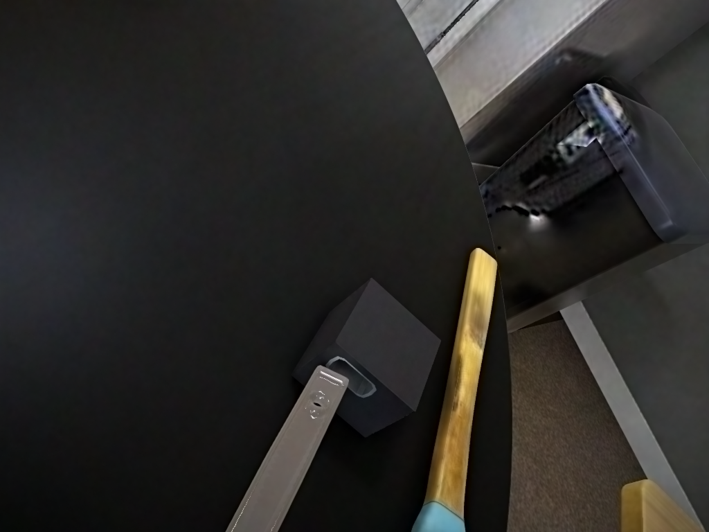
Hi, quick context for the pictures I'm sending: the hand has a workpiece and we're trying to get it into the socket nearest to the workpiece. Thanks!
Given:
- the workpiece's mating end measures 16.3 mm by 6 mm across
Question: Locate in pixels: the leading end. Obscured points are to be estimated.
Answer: (333, 374)
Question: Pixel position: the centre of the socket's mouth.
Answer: (350, 377)
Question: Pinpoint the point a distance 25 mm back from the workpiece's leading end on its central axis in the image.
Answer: (312, 412)
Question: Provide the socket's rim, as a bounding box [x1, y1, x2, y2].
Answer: [329, 359, 372, 394]
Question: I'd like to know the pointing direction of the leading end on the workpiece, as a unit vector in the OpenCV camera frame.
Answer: [0.30, -0.46, 0.83]
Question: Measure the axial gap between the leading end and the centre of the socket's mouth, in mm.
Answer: 3.1
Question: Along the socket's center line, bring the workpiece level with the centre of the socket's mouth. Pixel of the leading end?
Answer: (335, 369)
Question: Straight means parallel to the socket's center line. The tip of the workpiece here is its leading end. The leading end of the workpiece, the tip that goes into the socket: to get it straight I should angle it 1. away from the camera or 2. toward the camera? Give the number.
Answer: 2
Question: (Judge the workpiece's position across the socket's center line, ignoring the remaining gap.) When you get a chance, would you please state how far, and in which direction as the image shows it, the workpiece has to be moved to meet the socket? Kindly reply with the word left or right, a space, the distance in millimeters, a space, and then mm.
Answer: right 7.6 mm
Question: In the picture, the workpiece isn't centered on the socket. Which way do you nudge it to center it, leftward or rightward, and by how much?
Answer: Rightward, 7.6 mm
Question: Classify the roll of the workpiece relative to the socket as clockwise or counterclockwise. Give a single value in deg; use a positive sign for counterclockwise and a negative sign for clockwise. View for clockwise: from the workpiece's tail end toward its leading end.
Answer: 22.1
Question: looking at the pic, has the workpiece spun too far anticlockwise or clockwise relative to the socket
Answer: anticlockwise
